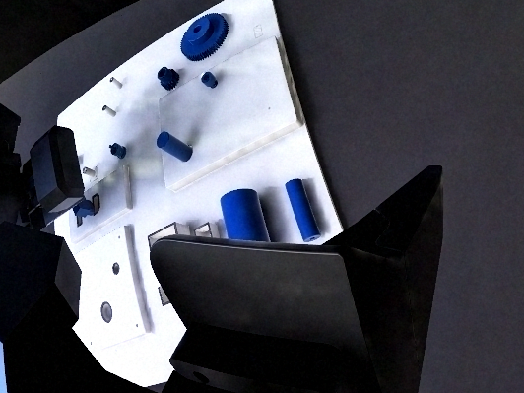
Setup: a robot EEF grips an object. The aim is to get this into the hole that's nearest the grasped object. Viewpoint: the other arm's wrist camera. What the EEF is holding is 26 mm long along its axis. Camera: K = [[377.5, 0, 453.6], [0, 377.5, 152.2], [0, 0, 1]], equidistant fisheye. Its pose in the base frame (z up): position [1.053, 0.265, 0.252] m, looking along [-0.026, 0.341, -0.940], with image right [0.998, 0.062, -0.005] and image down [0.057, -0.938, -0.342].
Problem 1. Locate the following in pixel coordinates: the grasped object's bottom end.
(90, 207)

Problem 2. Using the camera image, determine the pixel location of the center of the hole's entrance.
(95, 203)

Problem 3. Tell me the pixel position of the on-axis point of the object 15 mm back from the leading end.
(81, 205)

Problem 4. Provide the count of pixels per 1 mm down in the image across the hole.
0.9

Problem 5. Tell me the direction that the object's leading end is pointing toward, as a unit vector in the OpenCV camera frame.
[-0.06, 0.24, 0.97]

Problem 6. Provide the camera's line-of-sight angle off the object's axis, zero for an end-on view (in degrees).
51

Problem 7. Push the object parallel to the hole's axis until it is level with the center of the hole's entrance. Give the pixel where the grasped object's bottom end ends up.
(93, 208)

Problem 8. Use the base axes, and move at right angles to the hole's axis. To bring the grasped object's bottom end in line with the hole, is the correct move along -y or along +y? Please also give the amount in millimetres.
6 mm +y

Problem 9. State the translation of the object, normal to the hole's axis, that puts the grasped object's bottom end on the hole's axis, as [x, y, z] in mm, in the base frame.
[2.5, 5.6, 0.0]

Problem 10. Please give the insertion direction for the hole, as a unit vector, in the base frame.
[0.00, 0.00, -1.00]

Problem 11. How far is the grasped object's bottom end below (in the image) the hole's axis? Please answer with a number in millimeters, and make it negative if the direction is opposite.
6

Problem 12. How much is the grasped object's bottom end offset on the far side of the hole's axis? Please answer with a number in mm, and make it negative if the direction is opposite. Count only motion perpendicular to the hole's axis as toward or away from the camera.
2
